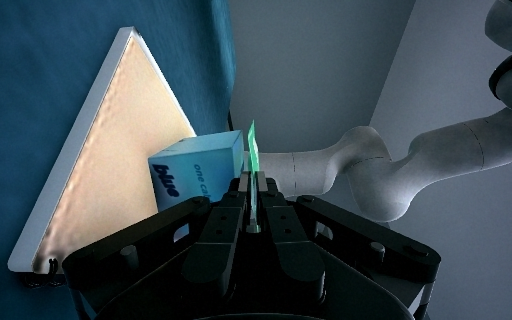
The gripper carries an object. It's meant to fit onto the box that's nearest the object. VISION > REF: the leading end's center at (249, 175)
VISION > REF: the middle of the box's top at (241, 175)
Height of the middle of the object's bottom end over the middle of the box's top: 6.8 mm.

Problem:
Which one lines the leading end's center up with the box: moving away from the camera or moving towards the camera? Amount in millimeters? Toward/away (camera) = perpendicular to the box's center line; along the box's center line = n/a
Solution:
Hard to tell from this view: somewhere between 15.0 mm towards and 15.0 mm away. I'd look again from closer, or from another side.
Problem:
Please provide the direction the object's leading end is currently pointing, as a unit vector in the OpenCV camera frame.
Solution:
[-1.00, 0.06, 0.05]
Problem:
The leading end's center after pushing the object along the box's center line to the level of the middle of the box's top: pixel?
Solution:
(241, 175)
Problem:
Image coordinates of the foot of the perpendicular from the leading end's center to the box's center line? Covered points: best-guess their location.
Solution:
(249, 175)
